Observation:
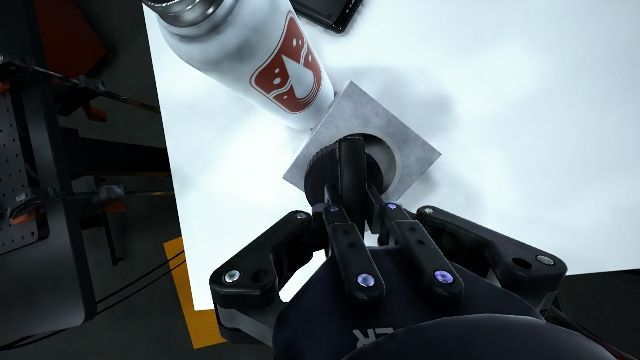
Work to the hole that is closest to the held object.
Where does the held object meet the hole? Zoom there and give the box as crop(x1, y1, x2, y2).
crop(240, 80, 440, 280)
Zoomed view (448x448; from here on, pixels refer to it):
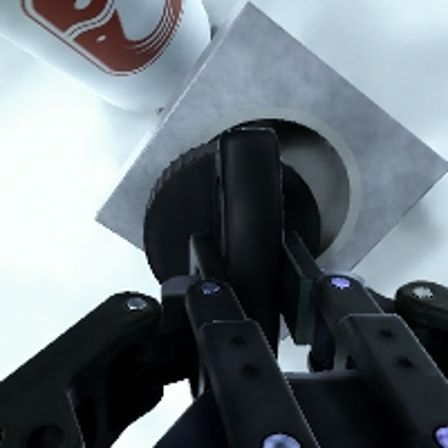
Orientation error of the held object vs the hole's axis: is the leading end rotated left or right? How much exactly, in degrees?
left, 4°
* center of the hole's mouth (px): [264, 203]
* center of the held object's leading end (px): [225, 218]
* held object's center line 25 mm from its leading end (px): [234, 241]
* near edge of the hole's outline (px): [243, 122]
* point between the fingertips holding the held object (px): [242, 258]
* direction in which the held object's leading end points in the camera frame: [-0.05, -0.35, 0.94]
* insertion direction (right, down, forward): [0.02, -0.39, 0.92]
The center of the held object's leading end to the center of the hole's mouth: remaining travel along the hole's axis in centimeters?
Hard to tell at this size: about 0.00 to 0.70 cm. A closer look would settle it.
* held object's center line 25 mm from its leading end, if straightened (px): [229, 243]
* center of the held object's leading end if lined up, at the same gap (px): [265, 206]
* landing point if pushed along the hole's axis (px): [224, 215]
